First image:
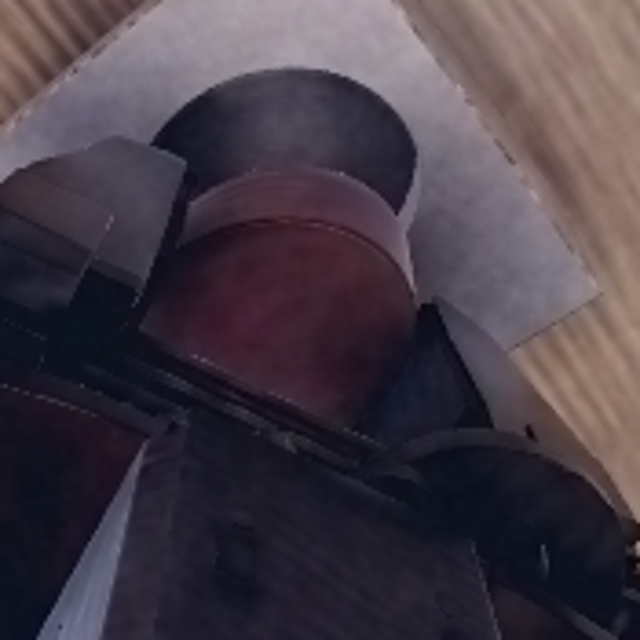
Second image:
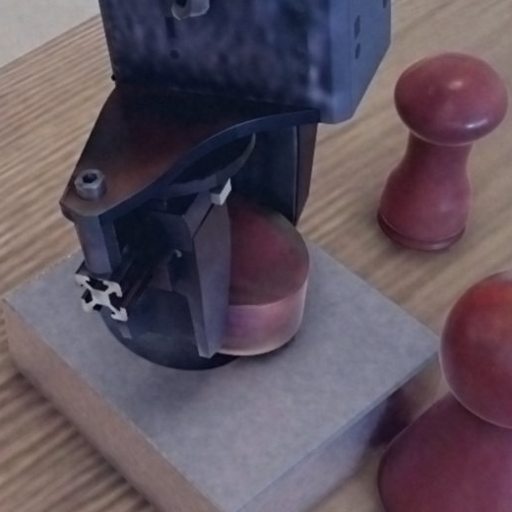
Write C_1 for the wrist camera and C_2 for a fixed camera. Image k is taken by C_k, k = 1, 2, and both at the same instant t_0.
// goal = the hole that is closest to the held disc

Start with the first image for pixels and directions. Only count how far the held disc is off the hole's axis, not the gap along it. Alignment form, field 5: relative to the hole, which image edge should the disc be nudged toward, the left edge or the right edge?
Left edge
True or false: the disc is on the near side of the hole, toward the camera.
False
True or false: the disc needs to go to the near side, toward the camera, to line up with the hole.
True
